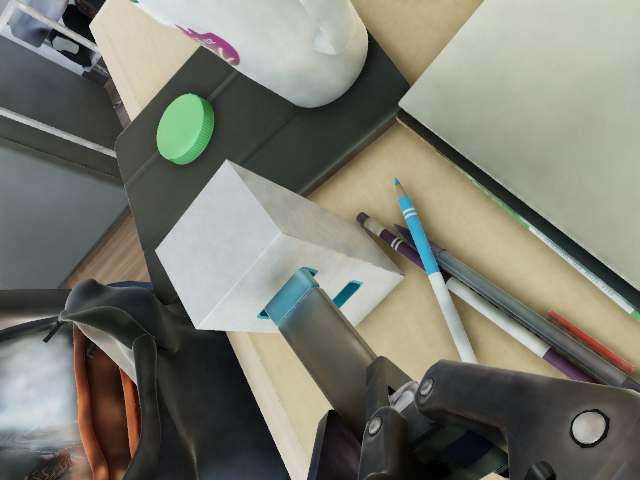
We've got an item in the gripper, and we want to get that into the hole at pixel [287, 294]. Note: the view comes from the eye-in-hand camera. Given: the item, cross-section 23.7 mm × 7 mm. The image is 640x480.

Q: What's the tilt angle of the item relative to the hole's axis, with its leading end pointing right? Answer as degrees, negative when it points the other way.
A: -2
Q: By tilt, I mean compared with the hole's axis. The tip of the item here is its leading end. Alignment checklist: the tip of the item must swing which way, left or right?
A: right
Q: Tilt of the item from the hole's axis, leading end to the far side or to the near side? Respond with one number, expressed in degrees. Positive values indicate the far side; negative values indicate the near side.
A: 0
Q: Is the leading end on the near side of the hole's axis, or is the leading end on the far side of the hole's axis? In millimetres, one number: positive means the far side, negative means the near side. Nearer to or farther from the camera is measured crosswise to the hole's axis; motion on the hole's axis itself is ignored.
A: -17.1
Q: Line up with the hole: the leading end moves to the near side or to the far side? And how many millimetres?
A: 17.1 mm to the far side
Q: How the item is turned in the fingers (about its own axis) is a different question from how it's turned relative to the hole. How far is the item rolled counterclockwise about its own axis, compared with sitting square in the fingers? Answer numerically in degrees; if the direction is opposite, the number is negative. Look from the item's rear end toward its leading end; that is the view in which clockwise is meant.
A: -2
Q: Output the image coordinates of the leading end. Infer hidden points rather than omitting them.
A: (284, 288)
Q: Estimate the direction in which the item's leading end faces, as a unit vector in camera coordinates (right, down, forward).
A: [-0.57, -0.65, 0.50]
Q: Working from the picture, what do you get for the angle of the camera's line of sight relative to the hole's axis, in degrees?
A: 62
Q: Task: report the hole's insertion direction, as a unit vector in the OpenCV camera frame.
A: [-0.54, -0.66, 0.52]
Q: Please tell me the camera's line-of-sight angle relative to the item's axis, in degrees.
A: 62
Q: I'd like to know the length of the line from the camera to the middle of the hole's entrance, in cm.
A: 20.4 cm
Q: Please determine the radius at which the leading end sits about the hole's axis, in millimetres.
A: 17.1
